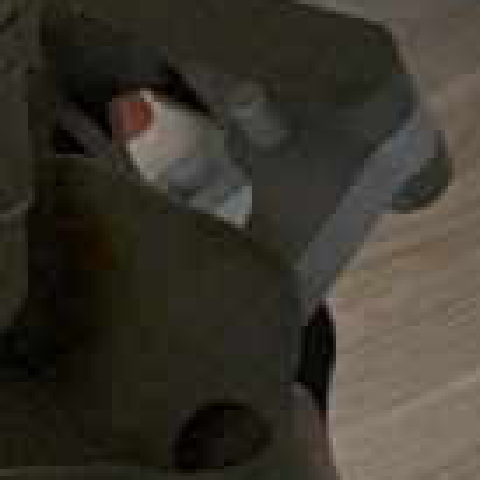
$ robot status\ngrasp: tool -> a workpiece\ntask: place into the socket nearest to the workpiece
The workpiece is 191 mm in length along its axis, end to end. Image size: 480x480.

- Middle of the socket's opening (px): (194, 178)
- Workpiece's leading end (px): (134, 130)
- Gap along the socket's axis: 19.2 mm
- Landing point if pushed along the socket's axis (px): (175, 160)
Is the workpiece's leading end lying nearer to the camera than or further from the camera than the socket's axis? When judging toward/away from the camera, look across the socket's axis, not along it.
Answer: Further
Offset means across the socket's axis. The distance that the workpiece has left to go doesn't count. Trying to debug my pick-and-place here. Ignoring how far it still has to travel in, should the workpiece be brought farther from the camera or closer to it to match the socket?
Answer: Closer
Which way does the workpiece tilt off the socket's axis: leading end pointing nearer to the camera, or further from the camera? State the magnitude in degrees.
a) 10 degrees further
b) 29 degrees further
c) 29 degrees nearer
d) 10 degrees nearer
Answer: a
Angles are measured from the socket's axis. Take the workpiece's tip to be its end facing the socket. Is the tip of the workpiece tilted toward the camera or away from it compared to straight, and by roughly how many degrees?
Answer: Away from the camera, 10°
